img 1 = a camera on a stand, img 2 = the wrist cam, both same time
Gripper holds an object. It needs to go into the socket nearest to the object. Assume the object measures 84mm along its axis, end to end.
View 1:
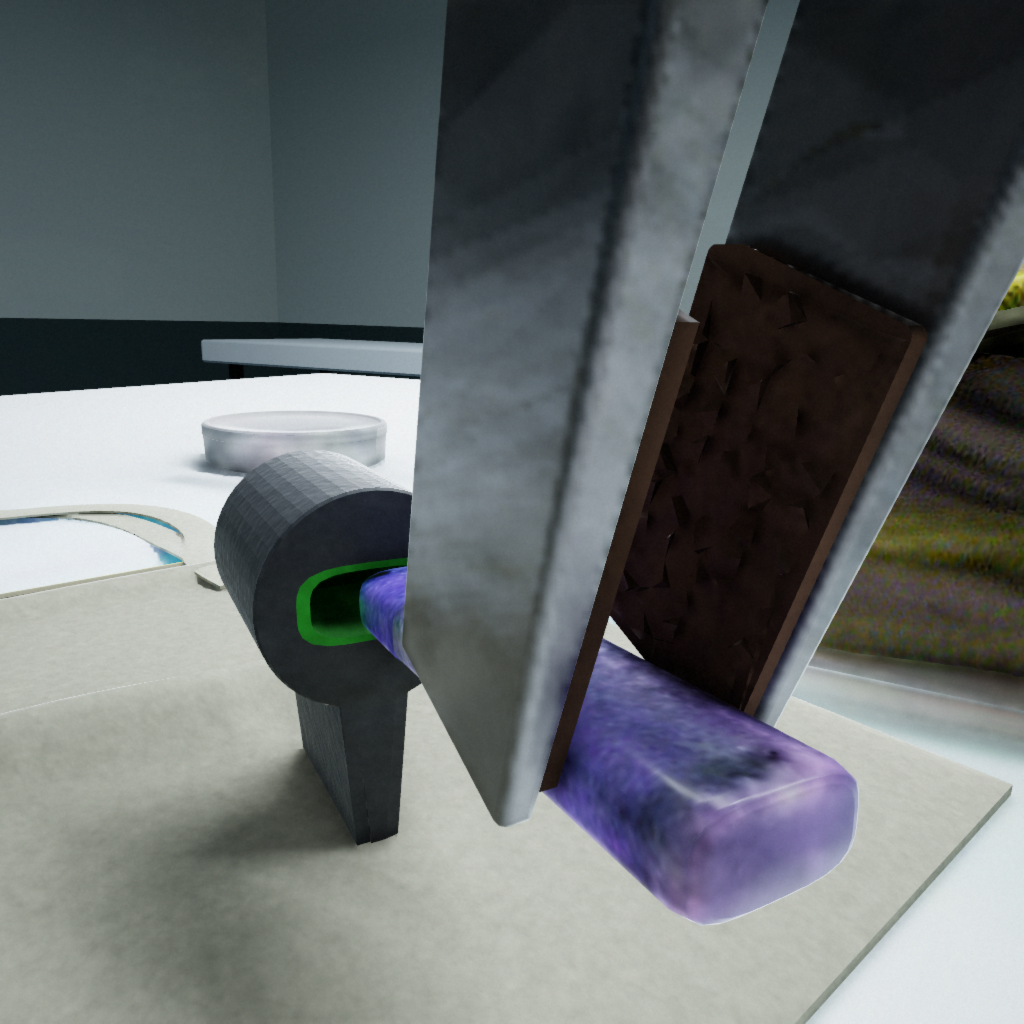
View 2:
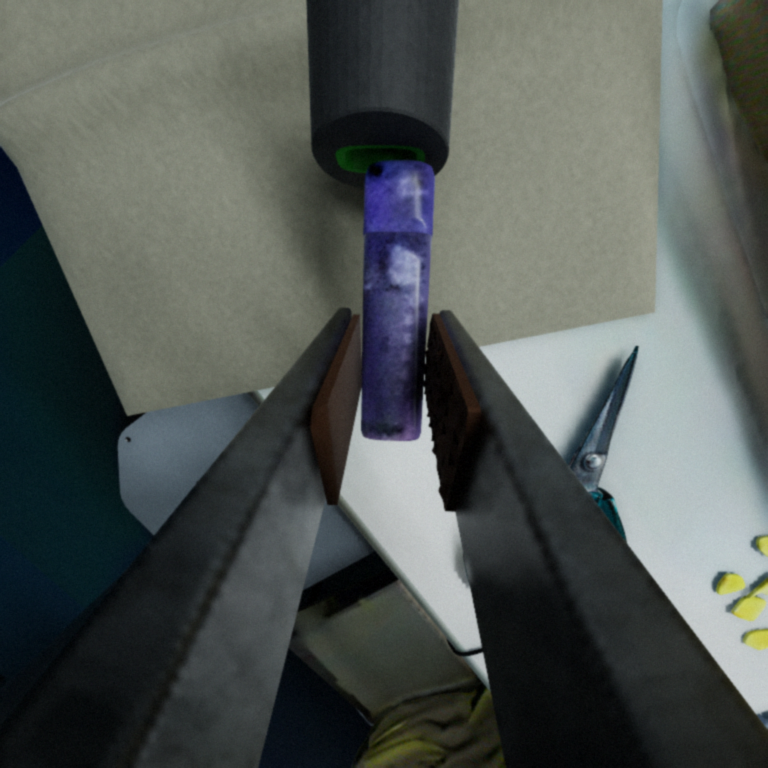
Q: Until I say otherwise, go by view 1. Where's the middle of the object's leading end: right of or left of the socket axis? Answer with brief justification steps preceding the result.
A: Leading end at x=411, y=592, socket at x=372, y=601
Gap along the axis ≈ 3.1 mm
Pushed straight in, it lands at x=405, y=587
Its miss has a component of 33.0 px right
Scale that way ≈ 5.48 px/mm
Offset = 33.0 / 5.48 = 6.0 mm
=> Right
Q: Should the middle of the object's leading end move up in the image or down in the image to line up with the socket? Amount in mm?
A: Down, 1.5 mm
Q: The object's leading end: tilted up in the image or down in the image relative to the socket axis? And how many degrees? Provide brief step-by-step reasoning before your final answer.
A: Leading end at x=411, y=592
50 mm back along its center line: x=564, y=697
If it were straight, that would be at x=565, y=722
The difference has a component of 24.1 px up in the image
At about 7.55 px/mm, that's 24.1 / 7.55 = 3.2 mm
Its tail end leans asin(3.2 / 50) = 4° that way, so its leading end points down in the image
=> Down, 4°
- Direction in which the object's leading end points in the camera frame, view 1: [-0.48, -0.16, 0.86]
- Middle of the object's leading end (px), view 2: x=400, y=169
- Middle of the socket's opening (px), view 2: x=380, y=160
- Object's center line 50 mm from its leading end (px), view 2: x=394, y=339
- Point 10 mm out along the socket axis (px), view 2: x=379, y=197
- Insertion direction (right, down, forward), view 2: [0.02, -0.97, -0.23]
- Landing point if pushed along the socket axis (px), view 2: x=400, y=157
